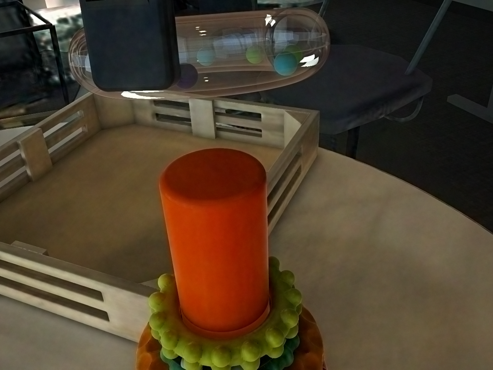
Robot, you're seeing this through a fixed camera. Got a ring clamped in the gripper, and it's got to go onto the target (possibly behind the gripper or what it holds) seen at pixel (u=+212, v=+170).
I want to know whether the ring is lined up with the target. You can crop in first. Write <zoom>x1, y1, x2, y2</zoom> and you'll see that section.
<zoom>70, 0, 370, 300</zoom>
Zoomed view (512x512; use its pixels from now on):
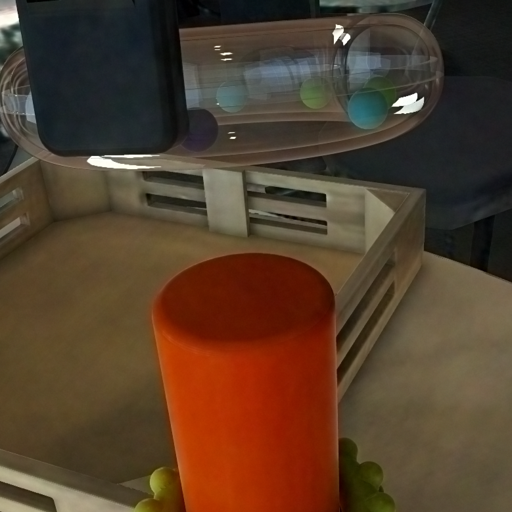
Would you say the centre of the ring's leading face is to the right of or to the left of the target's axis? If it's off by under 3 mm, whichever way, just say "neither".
neither
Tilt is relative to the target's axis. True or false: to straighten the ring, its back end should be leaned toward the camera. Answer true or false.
true
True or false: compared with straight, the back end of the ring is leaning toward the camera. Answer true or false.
false
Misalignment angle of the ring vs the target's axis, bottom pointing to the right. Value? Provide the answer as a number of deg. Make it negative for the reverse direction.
0
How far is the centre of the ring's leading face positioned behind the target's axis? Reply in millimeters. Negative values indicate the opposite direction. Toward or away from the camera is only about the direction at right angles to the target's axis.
2.3
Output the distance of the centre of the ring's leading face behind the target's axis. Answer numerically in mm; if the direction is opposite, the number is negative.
2.3
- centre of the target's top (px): (242, 291)
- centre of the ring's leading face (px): (229, 141)
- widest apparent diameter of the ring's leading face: 382 px
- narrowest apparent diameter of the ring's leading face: 50 px
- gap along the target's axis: 33.5 mm
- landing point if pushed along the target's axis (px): (243, 286)
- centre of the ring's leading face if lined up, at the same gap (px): (228, 146)
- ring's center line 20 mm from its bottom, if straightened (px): (219, 38)
